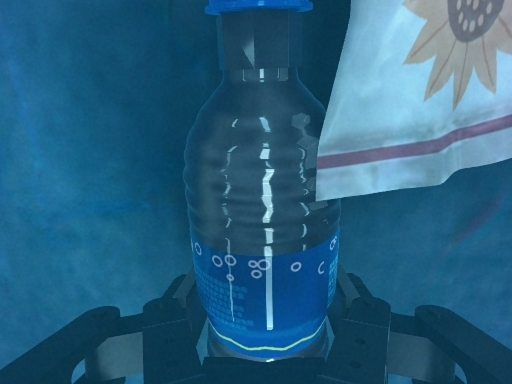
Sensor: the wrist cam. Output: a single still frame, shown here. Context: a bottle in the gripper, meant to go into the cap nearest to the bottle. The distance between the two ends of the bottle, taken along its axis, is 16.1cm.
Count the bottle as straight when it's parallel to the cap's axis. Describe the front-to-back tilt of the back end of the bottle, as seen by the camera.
Leaning toward the camera

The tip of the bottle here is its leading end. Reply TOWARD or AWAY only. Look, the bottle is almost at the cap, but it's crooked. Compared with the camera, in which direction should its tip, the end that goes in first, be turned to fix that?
TOWARD

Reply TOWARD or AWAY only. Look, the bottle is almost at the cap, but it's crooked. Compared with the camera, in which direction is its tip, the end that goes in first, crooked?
AWAY
